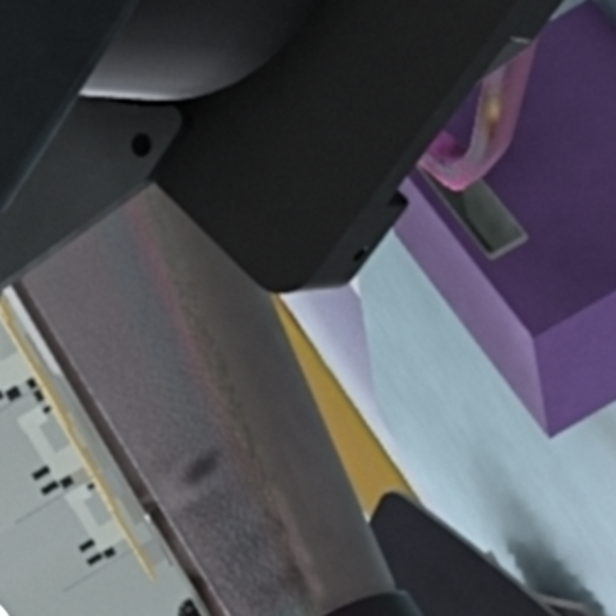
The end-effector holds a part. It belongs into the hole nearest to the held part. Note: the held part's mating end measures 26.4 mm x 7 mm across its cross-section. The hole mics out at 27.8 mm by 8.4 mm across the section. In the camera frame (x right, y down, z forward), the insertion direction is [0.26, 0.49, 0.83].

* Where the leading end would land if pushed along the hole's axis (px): (452, 217)
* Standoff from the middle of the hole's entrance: 18.8 mm
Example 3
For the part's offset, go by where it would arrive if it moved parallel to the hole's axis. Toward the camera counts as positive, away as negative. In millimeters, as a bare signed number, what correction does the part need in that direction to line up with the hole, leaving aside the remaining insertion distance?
-3.4
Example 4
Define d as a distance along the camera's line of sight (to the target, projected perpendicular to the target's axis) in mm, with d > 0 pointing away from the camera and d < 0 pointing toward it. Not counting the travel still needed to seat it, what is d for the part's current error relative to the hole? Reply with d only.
-3.4
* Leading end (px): (440, 163)
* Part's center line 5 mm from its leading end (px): (444, 146)
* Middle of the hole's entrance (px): (470, 199)
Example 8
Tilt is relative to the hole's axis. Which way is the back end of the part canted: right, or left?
It's canted right.
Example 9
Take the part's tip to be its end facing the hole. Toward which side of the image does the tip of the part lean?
Left
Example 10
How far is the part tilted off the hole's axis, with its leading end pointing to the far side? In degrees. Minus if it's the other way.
-5
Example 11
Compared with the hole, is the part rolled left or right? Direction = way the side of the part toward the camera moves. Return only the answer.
Right
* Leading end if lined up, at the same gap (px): (460, 145)
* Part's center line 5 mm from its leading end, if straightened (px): (437, 148)
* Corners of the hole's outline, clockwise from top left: (418, 166), (453, 146), (524, 235), (488, 255)
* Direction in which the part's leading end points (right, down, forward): [-0.01, 0.60, 0.80]
